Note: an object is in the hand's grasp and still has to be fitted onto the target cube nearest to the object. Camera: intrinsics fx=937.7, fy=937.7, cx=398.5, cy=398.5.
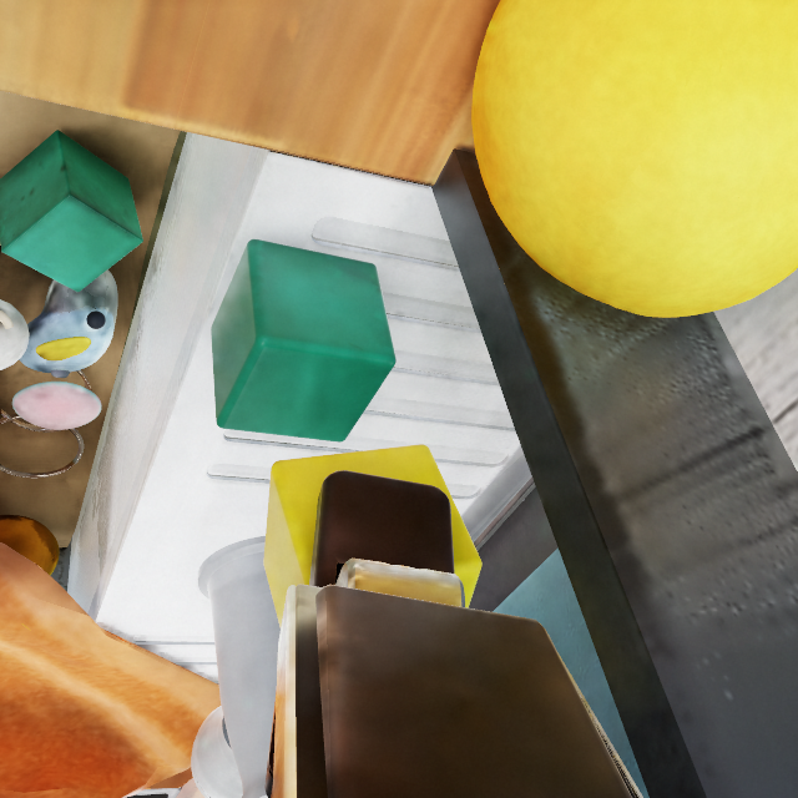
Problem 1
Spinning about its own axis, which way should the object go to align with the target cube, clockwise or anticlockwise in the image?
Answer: It should go clockwise.

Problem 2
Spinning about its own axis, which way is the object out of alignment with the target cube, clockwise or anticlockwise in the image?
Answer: It's out anticlockwise.

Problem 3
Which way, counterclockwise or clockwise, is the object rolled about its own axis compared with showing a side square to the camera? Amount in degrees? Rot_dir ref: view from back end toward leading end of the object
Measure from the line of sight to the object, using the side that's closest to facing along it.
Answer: Clockwise, 19°

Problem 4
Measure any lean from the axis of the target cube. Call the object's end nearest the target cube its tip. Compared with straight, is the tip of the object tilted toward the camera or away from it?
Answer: The tip is tilted 9° away from the camera.

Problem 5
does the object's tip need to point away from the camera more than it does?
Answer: no

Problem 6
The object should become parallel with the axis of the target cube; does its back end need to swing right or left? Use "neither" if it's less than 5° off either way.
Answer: Left
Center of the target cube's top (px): (306, 398)
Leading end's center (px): (342, 502)
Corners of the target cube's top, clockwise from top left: (260, 341), (400, 362), (344, 446), (216, 432)
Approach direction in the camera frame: [-0.18, -0.79, 0.59]
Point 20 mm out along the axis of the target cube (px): (319, 480)
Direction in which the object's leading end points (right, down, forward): [-0.30, -0.67, 0.68]
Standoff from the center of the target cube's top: 26 mm
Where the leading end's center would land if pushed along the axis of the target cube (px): (324, 396)
